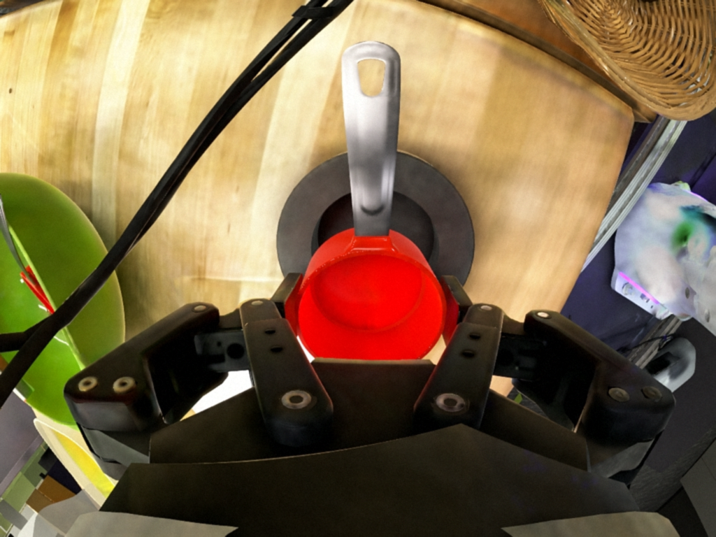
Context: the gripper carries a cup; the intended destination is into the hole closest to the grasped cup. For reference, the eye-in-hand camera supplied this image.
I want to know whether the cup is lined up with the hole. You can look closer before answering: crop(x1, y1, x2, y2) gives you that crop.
crop(240, 150, 520, 430)
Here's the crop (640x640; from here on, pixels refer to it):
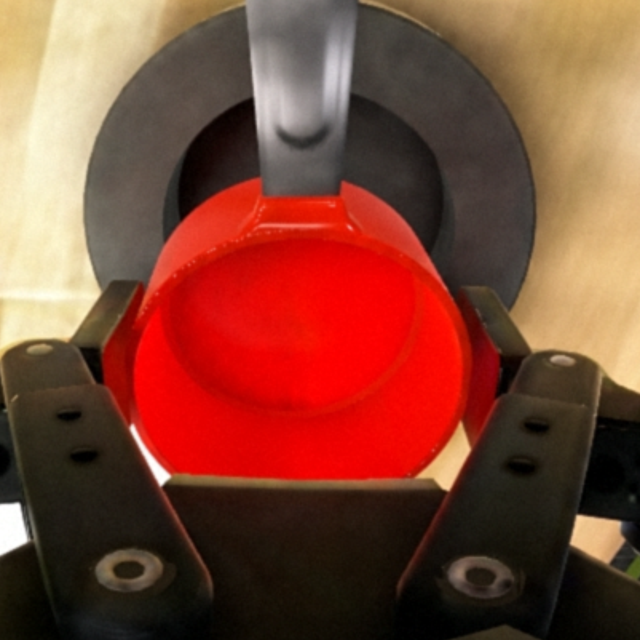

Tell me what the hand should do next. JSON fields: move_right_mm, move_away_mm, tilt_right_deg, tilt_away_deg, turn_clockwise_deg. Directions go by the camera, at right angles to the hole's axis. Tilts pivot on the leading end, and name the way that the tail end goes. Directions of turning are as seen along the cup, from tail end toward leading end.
{"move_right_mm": 2.1, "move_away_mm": -12.3, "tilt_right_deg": -5, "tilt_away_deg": -1, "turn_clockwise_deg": 0}
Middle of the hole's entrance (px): [308, 233]
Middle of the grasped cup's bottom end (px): [292, 306]
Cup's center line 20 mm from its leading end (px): [296, 356]
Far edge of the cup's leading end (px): [283, 419]
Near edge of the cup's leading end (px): [303, 171]
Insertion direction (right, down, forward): [0.07, -0.40, 0.91]
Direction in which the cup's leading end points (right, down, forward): [-0.01, -0.43, 0.90]
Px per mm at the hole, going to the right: 4.6
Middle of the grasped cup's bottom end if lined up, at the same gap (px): [307, 253]
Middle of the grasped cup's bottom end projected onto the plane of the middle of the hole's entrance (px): [294, 283]
